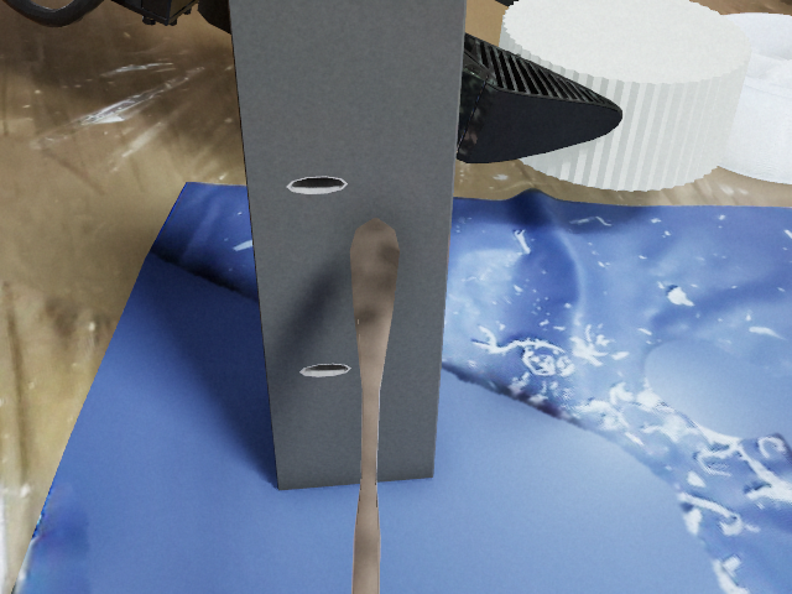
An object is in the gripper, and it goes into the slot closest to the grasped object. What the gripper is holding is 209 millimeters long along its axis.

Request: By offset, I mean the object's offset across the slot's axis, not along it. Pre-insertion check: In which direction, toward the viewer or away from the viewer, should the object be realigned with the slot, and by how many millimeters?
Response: Toward the viewer, 2.9 mm
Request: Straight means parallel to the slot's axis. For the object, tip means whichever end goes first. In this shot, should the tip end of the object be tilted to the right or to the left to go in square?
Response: It should be tilted to the left.
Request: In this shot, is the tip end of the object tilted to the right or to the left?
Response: It's tilted to the right.
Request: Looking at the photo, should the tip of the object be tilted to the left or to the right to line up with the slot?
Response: To the left.
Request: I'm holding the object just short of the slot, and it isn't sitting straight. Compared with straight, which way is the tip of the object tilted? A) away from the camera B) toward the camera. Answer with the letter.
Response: B
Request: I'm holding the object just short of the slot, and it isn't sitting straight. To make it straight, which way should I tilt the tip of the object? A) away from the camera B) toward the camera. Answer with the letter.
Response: A
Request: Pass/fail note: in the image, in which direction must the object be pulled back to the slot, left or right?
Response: Left
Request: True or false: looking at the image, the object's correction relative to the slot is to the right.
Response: False
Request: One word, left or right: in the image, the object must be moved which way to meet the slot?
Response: left
